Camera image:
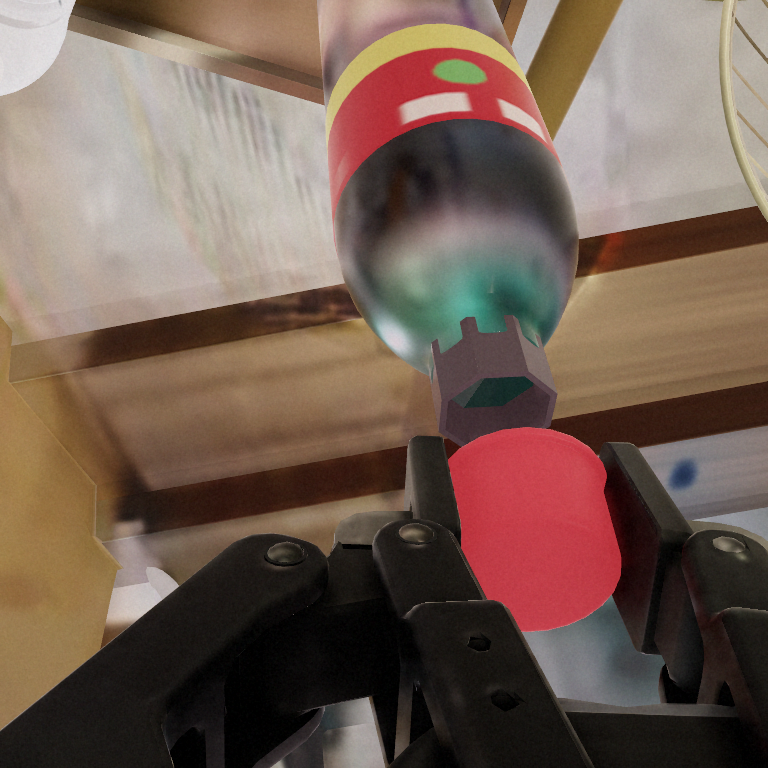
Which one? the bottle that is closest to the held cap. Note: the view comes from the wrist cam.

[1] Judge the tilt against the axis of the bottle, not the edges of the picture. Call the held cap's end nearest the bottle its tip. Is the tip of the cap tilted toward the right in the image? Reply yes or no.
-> yes
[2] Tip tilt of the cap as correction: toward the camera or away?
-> As correction, the tip should be tilted 9° toward the camera.
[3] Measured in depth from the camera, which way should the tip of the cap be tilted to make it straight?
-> Toward the camera
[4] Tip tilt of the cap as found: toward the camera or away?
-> As found, the tip is tilted 9° away from the camera.
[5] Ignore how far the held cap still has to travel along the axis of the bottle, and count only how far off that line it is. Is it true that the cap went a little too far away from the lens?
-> No
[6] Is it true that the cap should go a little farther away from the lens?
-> Yes
